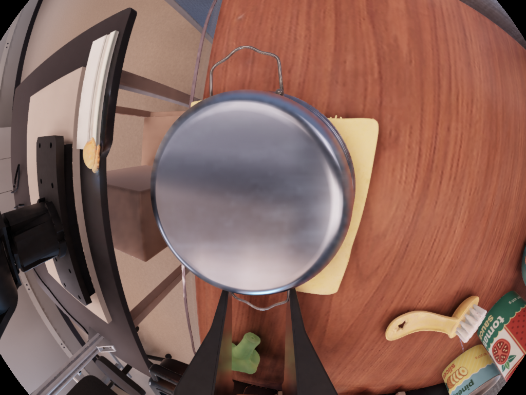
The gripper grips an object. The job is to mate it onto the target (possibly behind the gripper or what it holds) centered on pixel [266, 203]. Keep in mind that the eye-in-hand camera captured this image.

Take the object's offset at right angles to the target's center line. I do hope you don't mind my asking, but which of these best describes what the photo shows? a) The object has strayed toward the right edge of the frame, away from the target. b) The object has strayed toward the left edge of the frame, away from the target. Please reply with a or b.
b

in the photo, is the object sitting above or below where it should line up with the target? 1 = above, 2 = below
1
